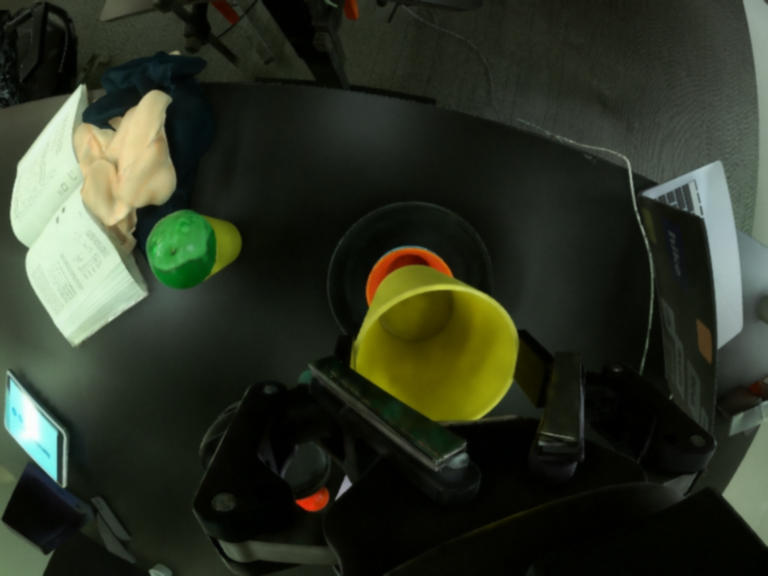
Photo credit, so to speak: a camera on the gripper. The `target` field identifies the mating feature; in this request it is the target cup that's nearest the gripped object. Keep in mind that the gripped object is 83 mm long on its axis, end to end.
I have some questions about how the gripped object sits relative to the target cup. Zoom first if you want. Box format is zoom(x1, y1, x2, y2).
zoom(250, 160, 500, 410)
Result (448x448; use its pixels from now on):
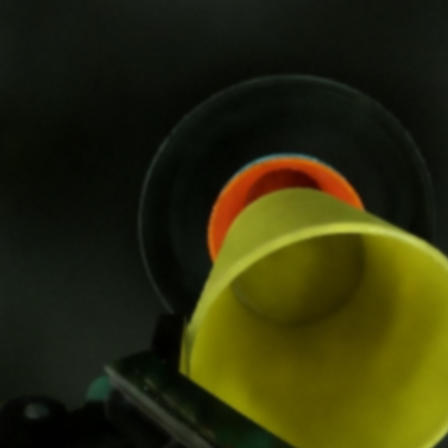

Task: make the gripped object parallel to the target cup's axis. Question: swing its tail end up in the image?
Yes

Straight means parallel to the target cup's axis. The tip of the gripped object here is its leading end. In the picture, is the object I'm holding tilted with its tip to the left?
Yes

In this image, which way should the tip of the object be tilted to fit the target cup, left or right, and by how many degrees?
Right, 5.8 degrees

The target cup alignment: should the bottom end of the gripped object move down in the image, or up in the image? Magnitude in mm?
7.6 mm down

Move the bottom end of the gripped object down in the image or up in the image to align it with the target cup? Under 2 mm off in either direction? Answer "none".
Down
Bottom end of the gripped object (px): (295, 259)
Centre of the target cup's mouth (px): (288, 238)
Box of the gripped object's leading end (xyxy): [221, 187, 366, 326]
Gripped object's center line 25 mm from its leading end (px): (305, 285)
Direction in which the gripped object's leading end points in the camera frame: [-0.05, -0.30, 0.95]
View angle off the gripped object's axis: 21.5°
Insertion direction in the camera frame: [0.05, -0.20, 0.98]
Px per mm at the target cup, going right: 2.1
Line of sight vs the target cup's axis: 12.4°
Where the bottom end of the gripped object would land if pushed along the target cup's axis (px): (290, 222)
